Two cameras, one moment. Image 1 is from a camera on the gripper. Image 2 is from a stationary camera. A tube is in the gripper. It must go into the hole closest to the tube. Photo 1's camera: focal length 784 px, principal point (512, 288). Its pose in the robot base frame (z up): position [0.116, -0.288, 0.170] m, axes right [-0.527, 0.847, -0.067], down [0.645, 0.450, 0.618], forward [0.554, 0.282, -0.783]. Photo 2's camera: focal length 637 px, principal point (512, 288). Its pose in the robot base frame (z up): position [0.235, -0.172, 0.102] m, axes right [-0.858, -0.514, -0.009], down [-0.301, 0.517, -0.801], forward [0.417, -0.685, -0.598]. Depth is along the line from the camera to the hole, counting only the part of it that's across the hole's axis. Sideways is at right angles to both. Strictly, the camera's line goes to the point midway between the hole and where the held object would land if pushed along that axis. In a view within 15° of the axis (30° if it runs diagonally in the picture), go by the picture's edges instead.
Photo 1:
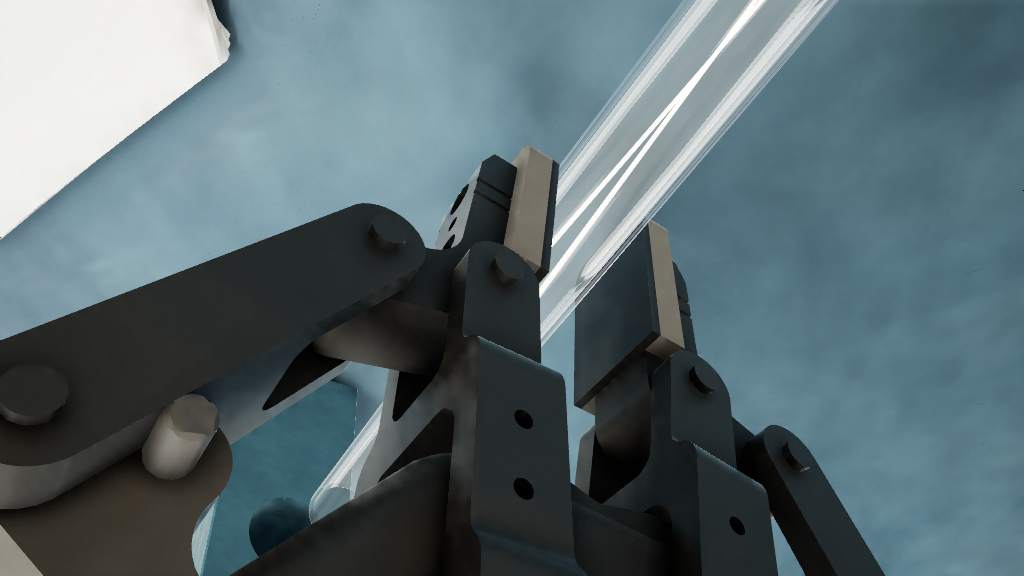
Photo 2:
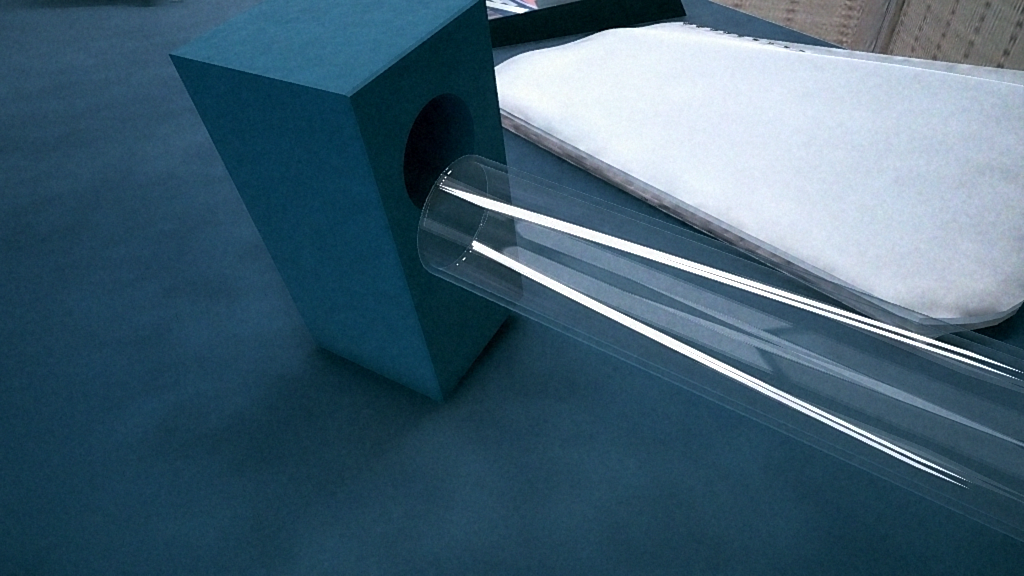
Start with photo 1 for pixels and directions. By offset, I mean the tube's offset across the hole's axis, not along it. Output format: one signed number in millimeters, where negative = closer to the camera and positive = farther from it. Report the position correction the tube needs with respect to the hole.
-7.0

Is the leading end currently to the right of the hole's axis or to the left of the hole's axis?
Right

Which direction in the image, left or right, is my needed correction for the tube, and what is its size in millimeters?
Left, 8.5 mm

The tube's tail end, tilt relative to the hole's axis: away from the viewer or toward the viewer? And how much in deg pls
Away, 4.7 degrees
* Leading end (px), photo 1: (344, 517)
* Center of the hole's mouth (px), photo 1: (288, 533)
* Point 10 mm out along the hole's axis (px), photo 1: (303, 514)
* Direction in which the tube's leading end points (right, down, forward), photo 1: [-0.54, 0.69, 0.48]
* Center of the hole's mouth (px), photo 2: (441, 154)
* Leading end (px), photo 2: (455, 215)
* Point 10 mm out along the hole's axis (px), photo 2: (491, 167)
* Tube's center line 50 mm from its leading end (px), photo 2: (776, 345)
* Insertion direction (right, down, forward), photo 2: [-0.86, -0.30, 0.42]
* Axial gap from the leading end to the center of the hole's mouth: 9.8 mm
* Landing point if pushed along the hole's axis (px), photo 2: (405, 199)
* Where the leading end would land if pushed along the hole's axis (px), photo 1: (329, 535)
